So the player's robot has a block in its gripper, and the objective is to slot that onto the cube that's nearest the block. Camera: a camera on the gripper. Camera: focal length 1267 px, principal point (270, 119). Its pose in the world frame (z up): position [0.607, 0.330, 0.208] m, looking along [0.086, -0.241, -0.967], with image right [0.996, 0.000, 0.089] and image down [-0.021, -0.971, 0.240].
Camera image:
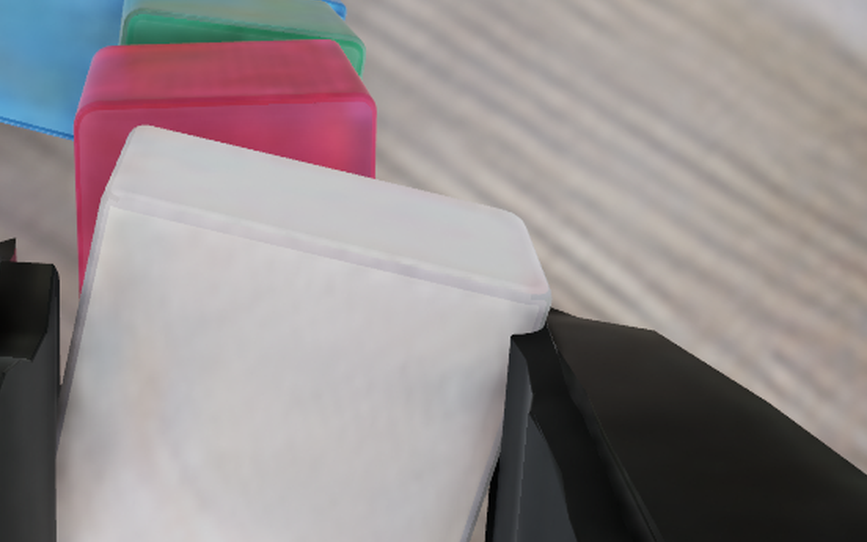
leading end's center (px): (284, 332)
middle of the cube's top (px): (228, 248)
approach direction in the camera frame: [-0.09, -0.24, 0.97]
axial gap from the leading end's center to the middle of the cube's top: 25.7 mm
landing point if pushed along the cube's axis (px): (258, 227)
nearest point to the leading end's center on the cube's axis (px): (246, 358)
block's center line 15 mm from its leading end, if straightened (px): (307, 421)

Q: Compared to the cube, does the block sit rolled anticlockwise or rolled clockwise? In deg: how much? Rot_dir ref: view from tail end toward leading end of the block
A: clockwise, 13°

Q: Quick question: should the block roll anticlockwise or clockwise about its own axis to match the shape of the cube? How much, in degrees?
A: anticlockwise, 13°

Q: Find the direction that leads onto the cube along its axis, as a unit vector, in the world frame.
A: [0.00, 0.00, -1.00]

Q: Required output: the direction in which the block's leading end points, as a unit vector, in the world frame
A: [0.13, 0.07, -0.99]

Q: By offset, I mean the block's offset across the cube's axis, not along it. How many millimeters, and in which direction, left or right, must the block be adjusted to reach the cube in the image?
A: 3.4 mm, left

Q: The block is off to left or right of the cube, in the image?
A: Right

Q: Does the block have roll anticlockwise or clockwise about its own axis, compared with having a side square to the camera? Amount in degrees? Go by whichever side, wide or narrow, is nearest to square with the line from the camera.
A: clockwise, 11°

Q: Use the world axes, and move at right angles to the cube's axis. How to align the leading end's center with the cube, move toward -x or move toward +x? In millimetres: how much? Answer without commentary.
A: -x, 3.0 mm

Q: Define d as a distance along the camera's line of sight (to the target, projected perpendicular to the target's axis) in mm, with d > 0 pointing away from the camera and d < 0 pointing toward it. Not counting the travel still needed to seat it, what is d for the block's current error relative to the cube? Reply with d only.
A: -1.5

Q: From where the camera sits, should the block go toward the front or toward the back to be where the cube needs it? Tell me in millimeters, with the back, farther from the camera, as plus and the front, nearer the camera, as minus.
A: +1.5 mm

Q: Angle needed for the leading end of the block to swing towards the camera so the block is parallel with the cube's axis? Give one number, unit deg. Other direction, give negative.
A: -3

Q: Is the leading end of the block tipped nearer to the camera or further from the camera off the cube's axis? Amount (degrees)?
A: nearer, 3°

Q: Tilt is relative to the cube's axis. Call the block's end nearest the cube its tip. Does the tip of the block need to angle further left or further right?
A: Further left

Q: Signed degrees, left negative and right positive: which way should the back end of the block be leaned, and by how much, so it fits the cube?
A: +8°

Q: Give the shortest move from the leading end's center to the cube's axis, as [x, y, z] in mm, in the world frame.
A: [-3.0, -2.1, 0.0]

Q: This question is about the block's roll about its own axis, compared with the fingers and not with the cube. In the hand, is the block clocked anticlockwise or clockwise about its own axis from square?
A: clockwise
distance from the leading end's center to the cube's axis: 3.7 mm
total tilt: 8°
